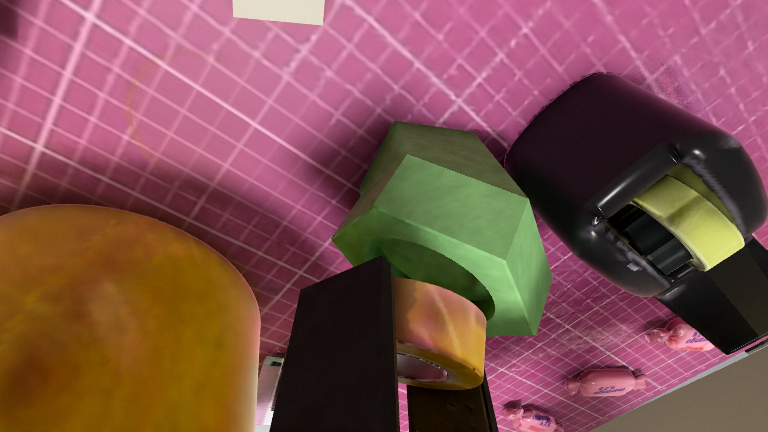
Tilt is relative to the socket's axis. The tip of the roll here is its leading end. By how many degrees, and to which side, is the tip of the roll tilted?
15° to the left
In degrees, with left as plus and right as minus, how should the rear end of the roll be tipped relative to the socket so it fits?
+15°
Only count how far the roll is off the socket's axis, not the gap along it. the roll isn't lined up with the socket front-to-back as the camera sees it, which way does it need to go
back, away from the camera
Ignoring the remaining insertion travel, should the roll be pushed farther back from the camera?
Yes.
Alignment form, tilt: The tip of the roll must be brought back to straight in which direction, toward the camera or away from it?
The tip must be brought back 2° toward the camera.
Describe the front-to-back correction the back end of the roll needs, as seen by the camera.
Leaning away from the camera
